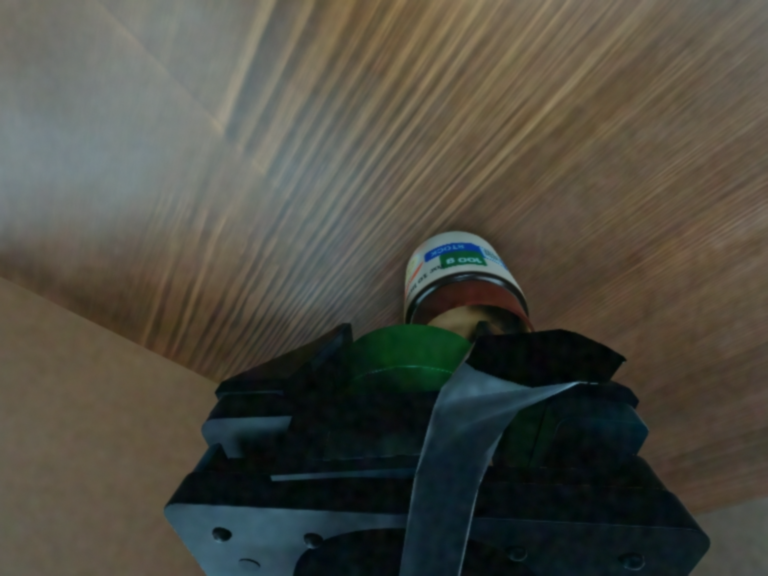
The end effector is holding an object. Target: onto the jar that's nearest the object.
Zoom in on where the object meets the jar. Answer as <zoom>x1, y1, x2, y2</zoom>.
<zoom>210, 146, 640, 576</zoom>
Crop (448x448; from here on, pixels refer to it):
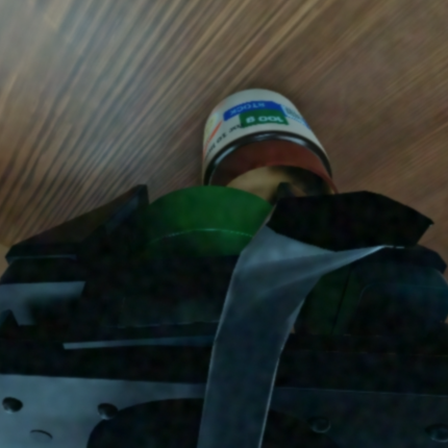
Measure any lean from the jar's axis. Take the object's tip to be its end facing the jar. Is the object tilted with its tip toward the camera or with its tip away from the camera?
It's tilted 7° with its tip toward the camera.
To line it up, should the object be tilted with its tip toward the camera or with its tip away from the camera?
Tilt it 7° with its tip away from the camera.
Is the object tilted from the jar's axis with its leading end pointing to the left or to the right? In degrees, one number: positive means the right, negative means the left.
+1
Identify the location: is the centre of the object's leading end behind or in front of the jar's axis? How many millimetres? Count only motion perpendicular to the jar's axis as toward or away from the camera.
Behind, 1 mm
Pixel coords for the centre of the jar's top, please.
(273, 214)
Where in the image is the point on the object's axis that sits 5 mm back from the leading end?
(210, 247)
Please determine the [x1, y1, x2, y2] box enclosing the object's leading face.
[137, 185, 286, 276]
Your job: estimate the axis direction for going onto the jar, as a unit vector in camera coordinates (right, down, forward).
[0.07, -0.52, 0.85]
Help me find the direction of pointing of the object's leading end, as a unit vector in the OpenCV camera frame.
[0.07, -0.62, 0.78]
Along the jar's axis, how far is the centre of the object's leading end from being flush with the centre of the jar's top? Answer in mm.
10 mm
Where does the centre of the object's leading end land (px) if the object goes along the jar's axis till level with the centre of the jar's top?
(210, 221)
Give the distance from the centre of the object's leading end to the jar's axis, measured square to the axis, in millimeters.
30 mm
